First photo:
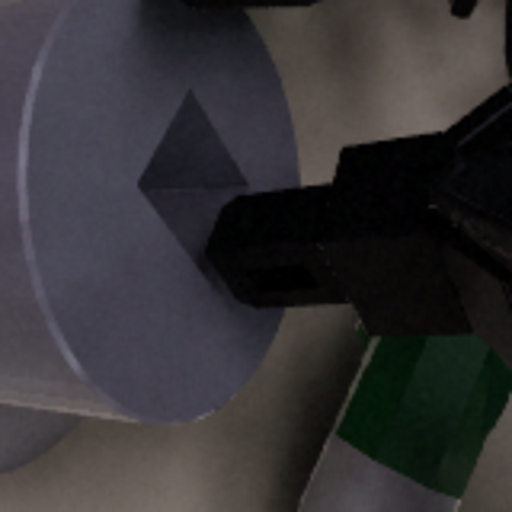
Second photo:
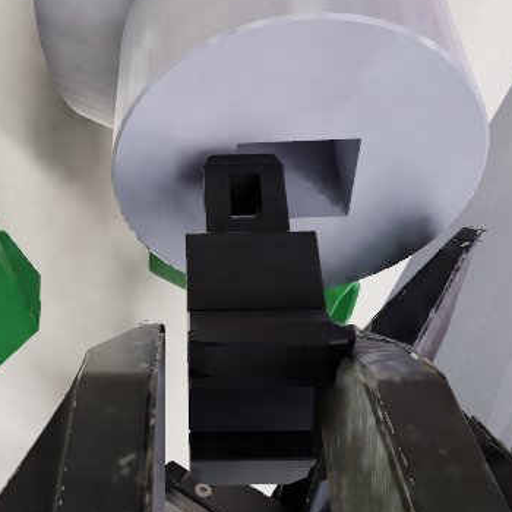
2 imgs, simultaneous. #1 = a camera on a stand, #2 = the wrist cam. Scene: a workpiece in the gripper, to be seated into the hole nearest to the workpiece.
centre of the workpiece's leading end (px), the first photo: (227, 254)
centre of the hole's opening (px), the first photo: (199, 185)
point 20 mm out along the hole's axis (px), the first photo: (338, 177)
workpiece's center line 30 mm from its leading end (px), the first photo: (450, 232)
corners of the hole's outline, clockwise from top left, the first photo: (190, 88), (249, 186), (208, 282), (136, 184)
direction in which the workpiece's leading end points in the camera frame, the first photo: [-0.88, 0.14, 0.45]
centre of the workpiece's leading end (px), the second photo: (240, 170)
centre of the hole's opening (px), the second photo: (294, 181)
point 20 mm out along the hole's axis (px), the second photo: (305, 276)
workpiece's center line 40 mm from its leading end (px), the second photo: (256, 400)
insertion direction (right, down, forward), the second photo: [0.02, -0.80, 0.60]
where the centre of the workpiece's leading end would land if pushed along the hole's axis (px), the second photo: (240, 163)
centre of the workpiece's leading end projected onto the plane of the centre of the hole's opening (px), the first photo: (217, 254)
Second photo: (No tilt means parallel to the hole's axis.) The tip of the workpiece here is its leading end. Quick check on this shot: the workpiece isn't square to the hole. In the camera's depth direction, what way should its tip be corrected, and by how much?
Away from the camera, 5.2°
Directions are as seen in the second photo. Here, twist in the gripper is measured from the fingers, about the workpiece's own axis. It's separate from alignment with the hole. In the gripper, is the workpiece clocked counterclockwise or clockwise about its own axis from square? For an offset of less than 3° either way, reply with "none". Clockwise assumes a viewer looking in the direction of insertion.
none
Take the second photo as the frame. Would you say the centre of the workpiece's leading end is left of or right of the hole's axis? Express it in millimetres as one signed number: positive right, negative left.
-8
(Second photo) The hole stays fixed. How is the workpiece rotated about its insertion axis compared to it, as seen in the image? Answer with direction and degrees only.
clockwise 2.2 degrees
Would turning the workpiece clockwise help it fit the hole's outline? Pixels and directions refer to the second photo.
No.
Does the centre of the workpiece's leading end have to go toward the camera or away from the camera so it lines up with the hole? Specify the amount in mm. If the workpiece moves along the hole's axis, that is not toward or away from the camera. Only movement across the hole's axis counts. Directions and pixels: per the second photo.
away, 5 mm
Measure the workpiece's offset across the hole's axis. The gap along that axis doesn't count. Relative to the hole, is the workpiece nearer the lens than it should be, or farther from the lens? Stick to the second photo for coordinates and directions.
Nearer
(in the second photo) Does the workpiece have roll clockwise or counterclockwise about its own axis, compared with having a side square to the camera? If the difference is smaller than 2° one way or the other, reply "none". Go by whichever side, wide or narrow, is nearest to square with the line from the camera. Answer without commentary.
clockwise
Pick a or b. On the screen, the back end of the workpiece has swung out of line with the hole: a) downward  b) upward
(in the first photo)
b
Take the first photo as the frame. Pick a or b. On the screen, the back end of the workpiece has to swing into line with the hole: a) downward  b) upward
a
